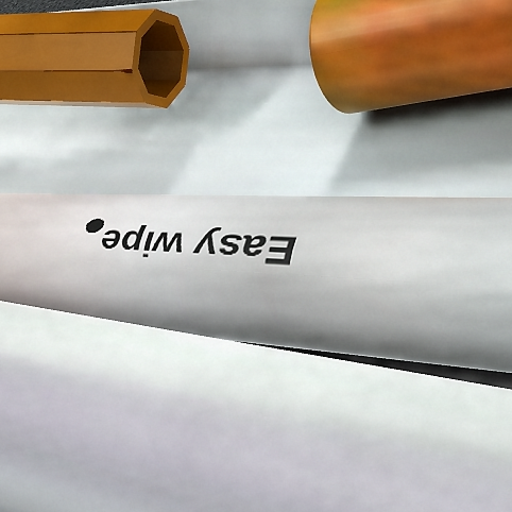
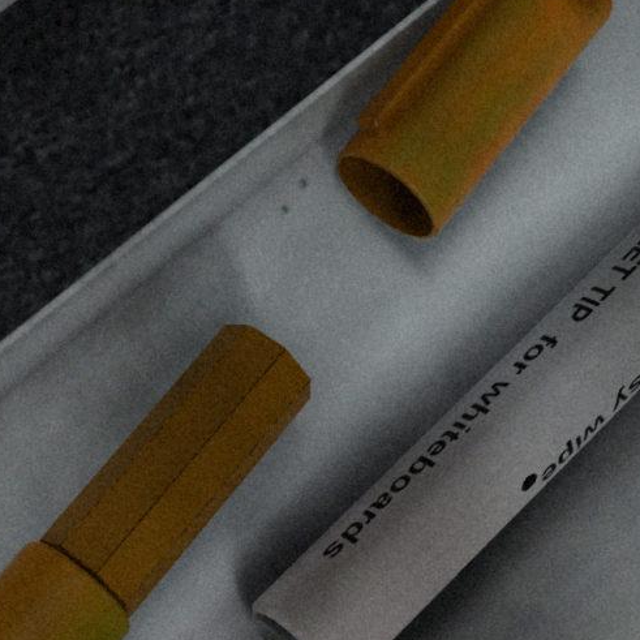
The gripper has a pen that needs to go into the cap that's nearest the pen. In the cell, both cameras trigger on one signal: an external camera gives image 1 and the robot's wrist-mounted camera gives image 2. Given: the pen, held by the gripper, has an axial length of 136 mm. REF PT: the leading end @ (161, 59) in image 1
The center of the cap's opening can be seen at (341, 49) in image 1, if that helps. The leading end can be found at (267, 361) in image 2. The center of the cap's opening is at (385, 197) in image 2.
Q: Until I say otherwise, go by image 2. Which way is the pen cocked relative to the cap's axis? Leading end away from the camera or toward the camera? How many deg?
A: Away, 9°
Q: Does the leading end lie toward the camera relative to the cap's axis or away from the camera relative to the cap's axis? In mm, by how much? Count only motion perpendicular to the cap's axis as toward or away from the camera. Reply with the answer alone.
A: Toward, 3.4 mm
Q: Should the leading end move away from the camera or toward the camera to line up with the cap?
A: Away
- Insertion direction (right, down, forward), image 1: [0.73, 0.02, -0.68]
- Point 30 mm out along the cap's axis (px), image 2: (236, 374)
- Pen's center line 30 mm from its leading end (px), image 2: (113, 543)
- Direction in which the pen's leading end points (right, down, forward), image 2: [0.63, -0.72, 0.29]
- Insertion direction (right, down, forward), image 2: [0.64, -0.75, 0.14]
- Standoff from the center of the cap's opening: 27.1 mm
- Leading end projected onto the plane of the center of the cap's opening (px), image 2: (403, 199)
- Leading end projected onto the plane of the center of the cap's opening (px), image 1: (330, 24)
